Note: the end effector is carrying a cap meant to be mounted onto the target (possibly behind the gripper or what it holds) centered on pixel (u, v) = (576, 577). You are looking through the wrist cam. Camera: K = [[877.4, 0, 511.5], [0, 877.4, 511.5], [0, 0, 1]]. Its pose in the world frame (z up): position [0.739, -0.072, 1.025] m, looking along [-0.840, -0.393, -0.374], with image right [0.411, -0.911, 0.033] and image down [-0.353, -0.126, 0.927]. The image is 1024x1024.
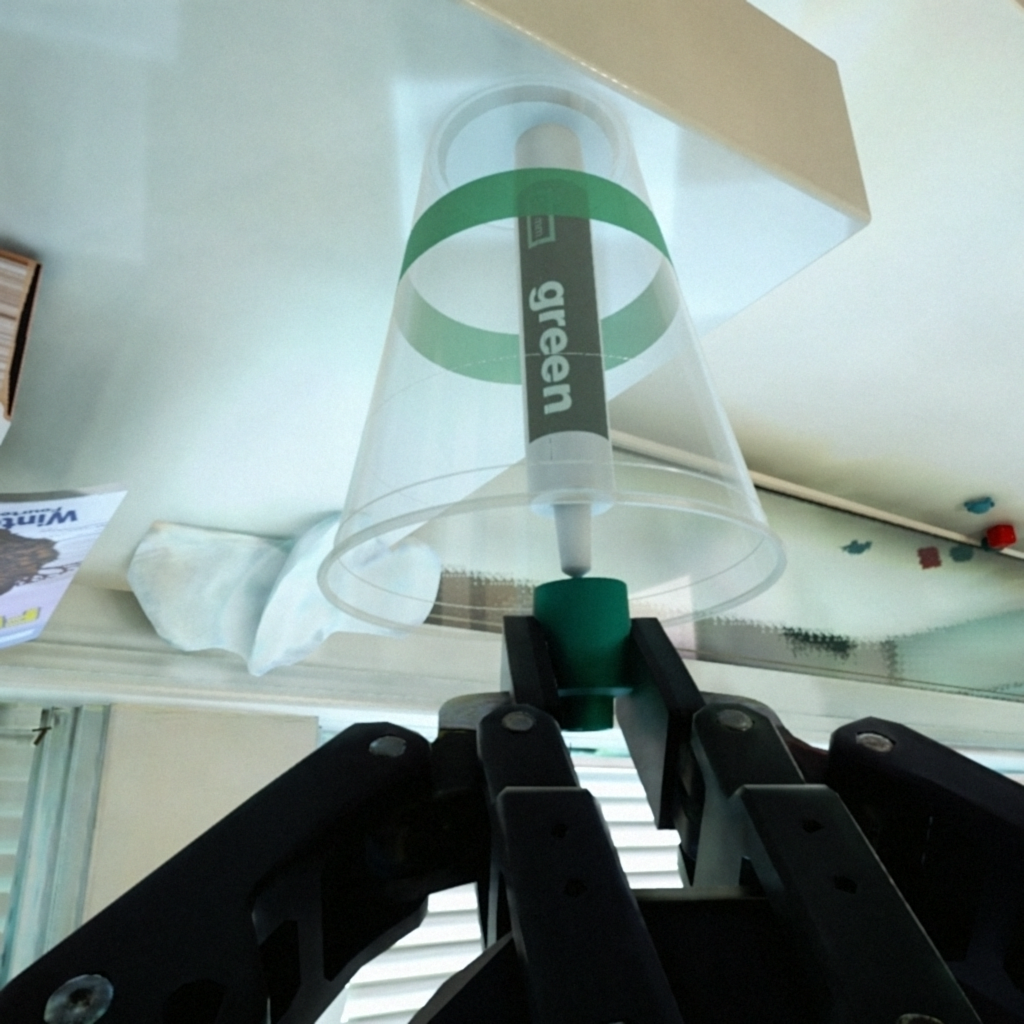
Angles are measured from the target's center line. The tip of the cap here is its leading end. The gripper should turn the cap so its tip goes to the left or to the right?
So the tip goes to the left.
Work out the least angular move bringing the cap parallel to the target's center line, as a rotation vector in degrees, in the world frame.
[-1, 4, 0]
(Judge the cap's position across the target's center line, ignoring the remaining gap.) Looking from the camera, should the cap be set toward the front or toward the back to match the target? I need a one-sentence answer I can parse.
It should be set toward the back.
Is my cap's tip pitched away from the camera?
No.
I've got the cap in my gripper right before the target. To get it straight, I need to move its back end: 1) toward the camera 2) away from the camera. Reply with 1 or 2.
1
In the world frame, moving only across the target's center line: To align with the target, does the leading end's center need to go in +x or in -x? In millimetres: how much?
-x, 2 mm
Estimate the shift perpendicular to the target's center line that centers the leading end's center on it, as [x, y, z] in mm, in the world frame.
[-1.6, -0.5, 0.0]
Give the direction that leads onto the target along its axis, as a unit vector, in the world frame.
[0.00, 0.00, -1.00]
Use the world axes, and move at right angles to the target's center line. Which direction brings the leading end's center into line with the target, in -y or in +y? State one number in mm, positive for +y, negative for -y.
0
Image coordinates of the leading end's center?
(579, 585)
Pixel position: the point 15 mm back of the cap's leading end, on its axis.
(582, 663)
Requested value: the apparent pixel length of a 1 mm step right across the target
5.1
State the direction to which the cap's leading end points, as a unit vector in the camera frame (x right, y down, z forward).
[-0.01, -0.95, 0.31]
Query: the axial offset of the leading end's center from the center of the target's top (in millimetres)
2 mm
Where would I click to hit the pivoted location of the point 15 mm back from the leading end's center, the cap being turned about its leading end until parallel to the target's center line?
(584, 662)
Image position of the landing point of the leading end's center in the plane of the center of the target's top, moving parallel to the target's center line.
(578, 574)
